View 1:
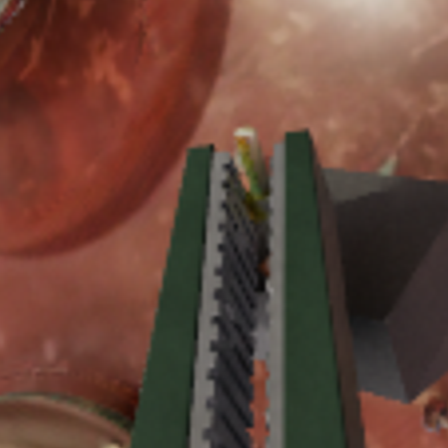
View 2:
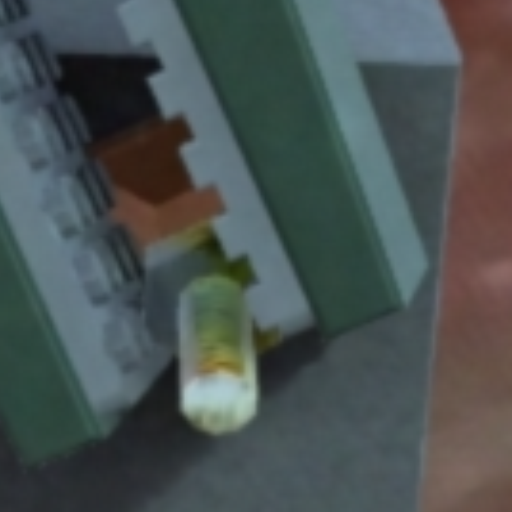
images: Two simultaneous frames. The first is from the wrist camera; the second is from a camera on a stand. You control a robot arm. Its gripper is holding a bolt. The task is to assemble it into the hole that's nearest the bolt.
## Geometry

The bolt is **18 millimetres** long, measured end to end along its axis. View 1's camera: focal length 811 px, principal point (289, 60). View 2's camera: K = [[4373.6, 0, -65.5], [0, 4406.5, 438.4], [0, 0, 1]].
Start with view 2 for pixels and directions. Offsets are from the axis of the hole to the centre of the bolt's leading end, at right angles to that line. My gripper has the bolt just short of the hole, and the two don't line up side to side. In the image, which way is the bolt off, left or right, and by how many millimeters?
Right, 1 mm

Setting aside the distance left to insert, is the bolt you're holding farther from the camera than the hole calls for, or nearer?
Farther

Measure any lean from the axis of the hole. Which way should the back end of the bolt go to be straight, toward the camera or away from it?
Away from the camera, by 2°.

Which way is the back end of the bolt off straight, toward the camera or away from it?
Toward the camera, by 2°.

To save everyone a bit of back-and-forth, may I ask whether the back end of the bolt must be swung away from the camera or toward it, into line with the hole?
Away
